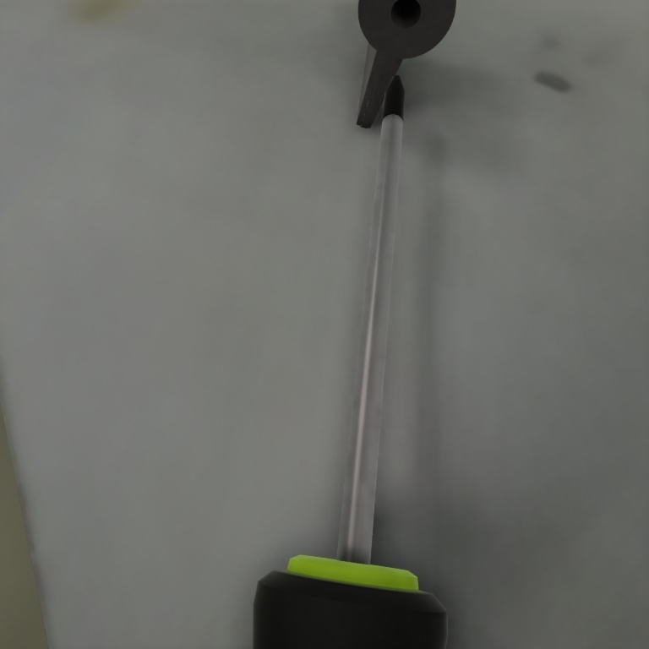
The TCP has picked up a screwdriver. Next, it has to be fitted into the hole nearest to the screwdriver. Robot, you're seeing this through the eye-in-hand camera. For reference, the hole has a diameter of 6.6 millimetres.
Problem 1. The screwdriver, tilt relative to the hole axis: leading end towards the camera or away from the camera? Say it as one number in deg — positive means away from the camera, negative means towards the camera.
0.7
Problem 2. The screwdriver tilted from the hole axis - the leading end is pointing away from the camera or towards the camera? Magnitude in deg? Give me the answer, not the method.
0.7° away
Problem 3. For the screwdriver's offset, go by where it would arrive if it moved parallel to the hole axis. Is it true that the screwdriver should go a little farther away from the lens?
No
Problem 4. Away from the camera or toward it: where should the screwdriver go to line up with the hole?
Toward it
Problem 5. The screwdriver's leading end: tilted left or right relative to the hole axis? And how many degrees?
0.3° left
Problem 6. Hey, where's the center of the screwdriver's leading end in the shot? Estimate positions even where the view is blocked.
[396, 77]
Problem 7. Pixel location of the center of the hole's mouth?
[405, 12]
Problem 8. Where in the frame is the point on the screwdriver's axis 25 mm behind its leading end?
[389, 157]
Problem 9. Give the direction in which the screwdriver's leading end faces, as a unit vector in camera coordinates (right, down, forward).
[0.13, -0.89, 0.44]
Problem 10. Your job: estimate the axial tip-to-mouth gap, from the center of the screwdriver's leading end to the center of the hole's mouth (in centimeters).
1.2
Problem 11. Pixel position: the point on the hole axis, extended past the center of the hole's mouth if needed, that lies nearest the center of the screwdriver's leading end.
[402, 46]
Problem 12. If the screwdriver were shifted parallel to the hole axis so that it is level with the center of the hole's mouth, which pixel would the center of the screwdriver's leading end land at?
[399, 44]
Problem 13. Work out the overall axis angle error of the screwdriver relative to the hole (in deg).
0.7
